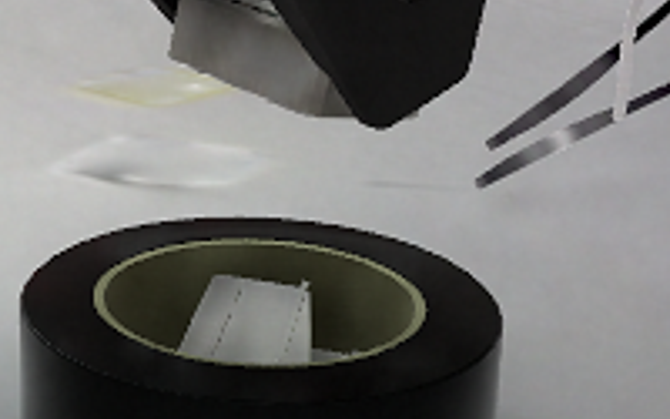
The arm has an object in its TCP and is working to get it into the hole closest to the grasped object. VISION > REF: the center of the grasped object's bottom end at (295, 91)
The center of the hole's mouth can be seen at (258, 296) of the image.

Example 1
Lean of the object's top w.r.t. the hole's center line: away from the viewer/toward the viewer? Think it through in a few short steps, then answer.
Leading end at (295, 91)
10 mm back along its center line: (314, 8)
If it were straight, that would be at (298, 8)
The difference has a component of 2.1 px away from the viewer
At about 1.93 px/mm, that's 2.1 / 1.93 = 1.1 mm
Its top leans asin(1.1 / 10) = 6° that way, so its leading end points toward the viewer
Final answer: away
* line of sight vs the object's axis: 81°
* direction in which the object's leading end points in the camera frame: [-0.19, 0.97, 0.17]
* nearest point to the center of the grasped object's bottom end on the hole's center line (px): (263, 96)
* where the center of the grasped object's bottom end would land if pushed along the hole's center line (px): (288, 290)
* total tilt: 12°
